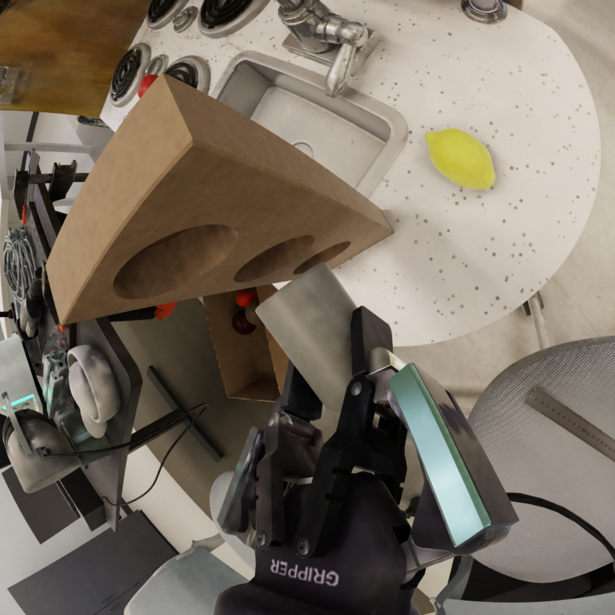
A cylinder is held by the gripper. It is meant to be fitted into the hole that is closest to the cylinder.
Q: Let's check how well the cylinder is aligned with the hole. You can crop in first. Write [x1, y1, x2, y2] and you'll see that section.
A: [120, 210, 340, 430]
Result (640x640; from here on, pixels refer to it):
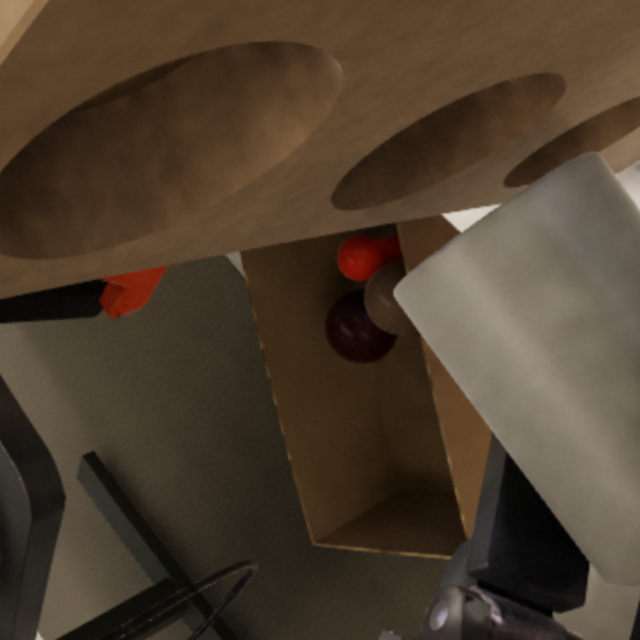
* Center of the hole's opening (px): (450, 145)
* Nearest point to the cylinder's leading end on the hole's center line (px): (488, 216)
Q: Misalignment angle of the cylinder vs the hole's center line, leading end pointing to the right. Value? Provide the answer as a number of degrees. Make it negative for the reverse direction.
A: -8
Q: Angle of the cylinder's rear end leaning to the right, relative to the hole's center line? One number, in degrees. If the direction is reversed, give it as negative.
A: 8
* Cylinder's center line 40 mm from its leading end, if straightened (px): (603, 429)
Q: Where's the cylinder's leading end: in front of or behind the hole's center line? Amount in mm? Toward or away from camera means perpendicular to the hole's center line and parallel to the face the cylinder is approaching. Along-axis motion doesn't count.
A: Behind, 6.0 mm
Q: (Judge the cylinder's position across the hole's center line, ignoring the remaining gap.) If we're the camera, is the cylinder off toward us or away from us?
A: away from us
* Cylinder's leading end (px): (492, 220)
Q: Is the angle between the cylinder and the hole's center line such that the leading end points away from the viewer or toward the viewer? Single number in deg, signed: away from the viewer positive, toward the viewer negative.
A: -4
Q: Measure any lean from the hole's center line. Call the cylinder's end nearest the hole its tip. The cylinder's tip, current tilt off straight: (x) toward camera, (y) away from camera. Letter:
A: x
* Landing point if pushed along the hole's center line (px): (456, 151)
